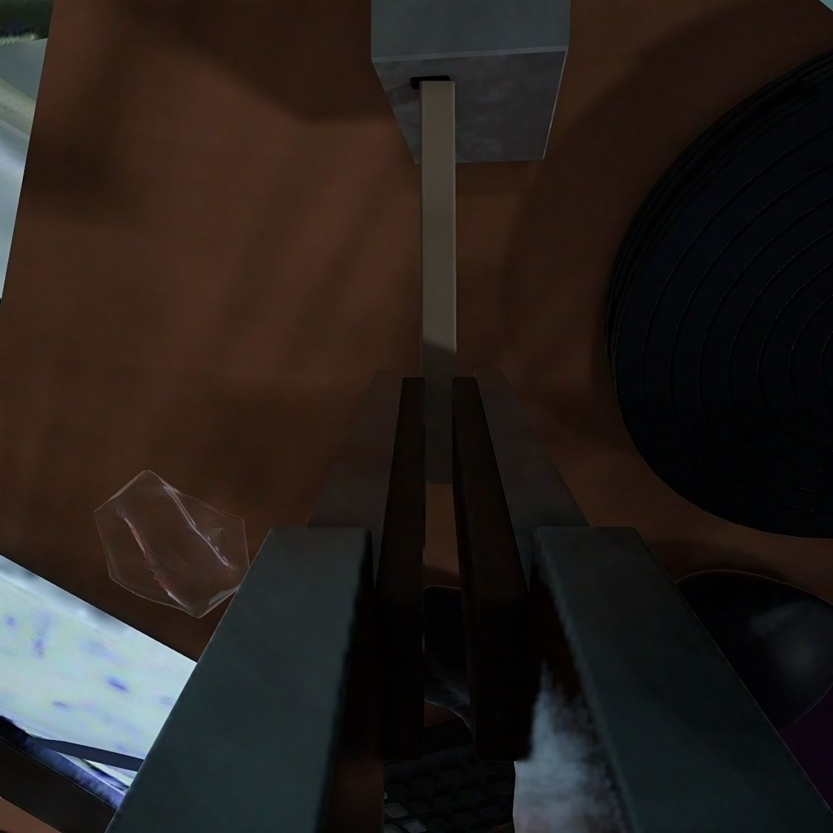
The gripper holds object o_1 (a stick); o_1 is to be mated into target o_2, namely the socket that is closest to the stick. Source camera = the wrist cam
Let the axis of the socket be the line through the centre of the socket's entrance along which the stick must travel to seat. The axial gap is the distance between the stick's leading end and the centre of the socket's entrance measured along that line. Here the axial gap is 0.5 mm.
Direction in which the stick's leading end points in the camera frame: [0.00, -1.00, 0.03]
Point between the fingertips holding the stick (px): (438, 425)
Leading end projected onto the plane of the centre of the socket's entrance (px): (436, 83)
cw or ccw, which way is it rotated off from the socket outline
cw
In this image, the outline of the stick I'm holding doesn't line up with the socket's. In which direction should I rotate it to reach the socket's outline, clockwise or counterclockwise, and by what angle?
Counterclockwise, 8°.
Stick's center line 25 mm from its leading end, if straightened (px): (434, 265)
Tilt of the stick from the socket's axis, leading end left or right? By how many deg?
Left, 1 deg
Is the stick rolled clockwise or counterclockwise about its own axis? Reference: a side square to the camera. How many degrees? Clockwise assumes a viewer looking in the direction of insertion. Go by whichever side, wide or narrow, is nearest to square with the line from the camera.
Clockwise, 2 deg
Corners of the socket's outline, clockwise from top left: (408, 77), (449, 75), (451, 87), (412, 89)
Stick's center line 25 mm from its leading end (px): (437, 260)
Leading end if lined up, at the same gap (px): (430, 86)
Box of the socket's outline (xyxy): [408, 75, 451, 89]
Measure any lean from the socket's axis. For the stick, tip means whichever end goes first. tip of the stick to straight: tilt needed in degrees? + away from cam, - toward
-7°
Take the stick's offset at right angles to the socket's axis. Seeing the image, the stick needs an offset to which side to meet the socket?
The left
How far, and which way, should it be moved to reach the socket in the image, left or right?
1 mm left
